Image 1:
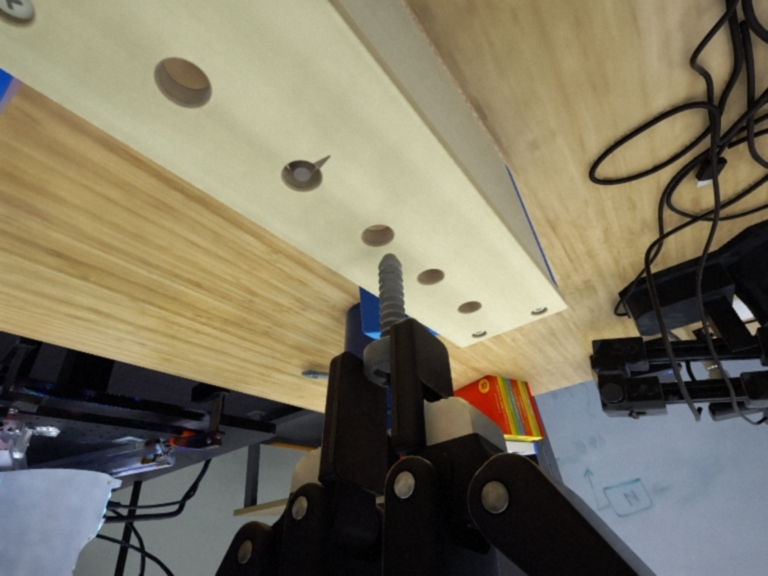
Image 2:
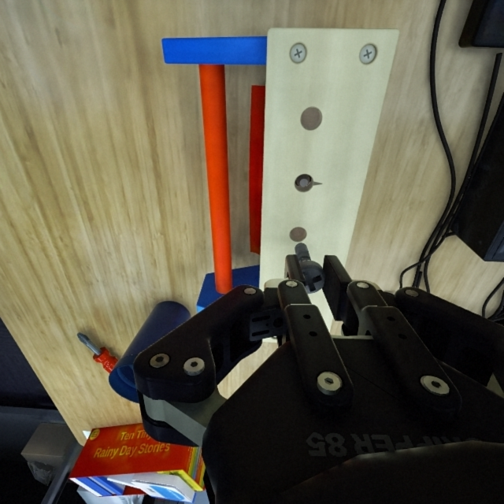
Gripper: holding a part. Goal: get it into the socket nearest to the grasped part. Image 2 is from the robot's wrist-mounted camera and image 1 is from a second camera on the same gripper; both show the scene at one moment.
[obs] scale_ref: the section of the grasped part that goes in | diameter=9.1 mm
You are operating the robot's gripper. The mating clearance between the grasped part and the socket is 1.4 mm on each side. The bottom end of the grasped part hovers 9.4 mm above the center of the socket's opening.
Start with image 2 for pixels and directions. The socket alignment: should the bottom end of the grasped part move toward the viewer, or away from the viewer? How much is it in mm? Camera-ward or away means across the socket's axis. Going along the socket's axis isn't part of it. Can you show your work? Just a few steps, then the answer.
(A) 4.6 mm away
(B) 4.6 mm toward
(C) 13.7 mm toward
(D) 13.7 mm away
Image 2: leading end at x=300, y=246, socket at x=298, y=234
Image 1: leading end at x=389, y=258, socket at x=378, y=236
Let g be the gap along the axis, d the offset away from image 2's camera, and s the offset to the right in image 2
s ≈ 0.2 mm
In image 2 it looks 8.6 mm out along the axis: 0.5 g + 0.86 d = 8.6
In image 1 it looks 9.0 mm out along the axis: 0.76 g + 0.45 d - 0.47 s = 9.0
Solving: g = 9.2 mm, d = 4.6 mm
Final answer: B

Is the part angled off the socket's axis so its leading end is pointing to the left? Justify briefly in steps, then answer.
Leading end at x=300, y=246
50 mm back along its center line: x=309, y=281
If it were straight, that would be at x=307, y=290
The difference has a component of 2.9 px to the right
At about 1.73 px/mm, that's 2.9 / 1.73 = 1.7 mm
Its rear end leans asin(1.7 / 50) = 2° that way, so its leading end points to the left
Final answer: Yes

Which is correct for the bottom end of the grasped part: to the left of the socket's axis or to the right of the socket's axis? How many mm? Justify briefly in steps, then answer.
Leading end at x=300, y=246, socket at x=298, y=234
Gap along the axis ≈ 9.4 mm
Pushed straight in, it lands at x=299, y=239
Its miss has a component of 0.3 px to the right
Scale that way ≈ 1.33 px/mm
Offset = 0.3 / 1.33 = 0.2 mm
Final answer: Right, 0.2 mm

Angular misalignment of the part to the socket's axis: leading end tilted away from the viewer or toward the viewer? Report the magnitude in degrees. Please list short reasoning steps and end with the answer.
If it were straight, the part would be seen about 33° from end-on
It's seen about 25° from end-on
Its rear end leans 33 - 25 = 8° toward the viewer, so its leading end points away from the viewer
Final answer: Away, 8 degrees

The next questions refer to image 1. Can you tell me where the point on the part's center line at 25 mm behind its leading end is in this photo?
x=392, y=310

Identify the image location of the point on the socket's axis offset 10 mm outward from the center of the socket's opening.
x=380, y=256

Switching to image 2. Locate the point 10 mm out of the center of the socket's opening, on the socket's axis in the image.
x=299, y=241

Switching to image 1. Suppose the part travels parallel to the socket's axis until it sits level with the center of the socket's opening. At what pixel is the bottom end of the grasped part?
x=387, y=239
